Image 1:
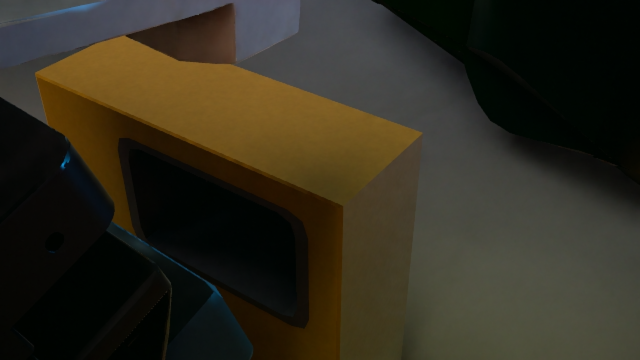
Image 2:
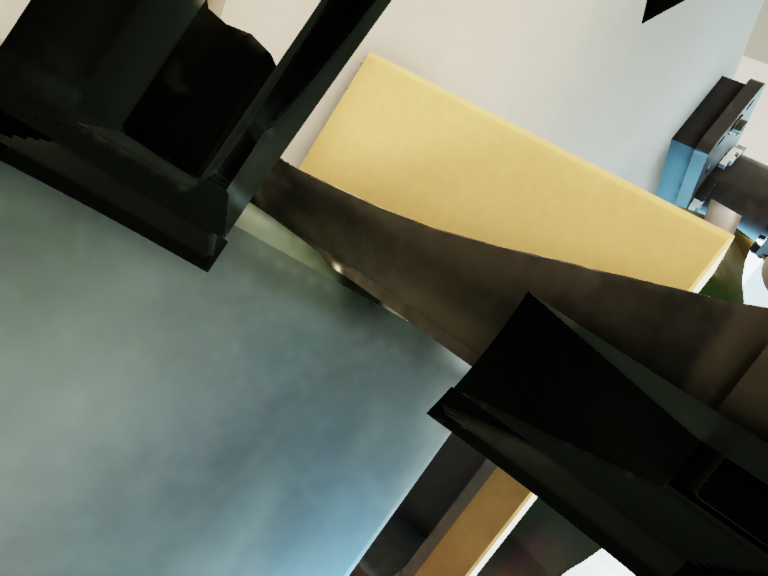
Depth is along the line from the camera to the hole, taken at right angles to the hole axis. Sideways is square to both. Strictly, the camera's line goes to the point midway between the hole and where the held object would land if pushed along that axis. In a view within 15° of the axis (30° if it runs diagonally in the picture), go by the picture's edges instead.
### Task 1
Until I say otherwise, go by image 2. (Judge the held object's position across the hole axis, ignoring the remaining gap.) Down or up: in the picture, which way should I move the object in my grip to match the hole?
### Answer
up
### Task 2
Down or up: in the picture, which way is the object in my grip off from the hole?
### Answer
down
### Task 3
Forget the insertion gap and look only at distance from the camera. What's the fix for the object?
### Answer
Move it toward the camera.
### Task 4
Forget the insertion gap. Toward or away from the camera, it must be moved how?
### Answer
Toward the camera
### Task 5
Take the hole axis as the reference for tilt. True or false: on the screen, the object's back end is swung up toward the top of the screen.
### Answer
True
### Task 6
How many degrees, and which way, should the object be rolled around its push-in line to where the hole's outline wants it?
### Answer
2° clockwise.
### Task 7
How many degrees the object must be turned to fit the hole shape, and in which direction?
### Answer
2° clockwise
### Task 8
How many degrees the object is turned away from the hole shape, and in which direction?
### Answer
2° counterclockwise
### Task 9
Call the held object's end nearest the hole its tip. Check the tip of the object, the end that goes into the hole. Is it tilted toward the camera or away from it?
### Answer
Toward the camera
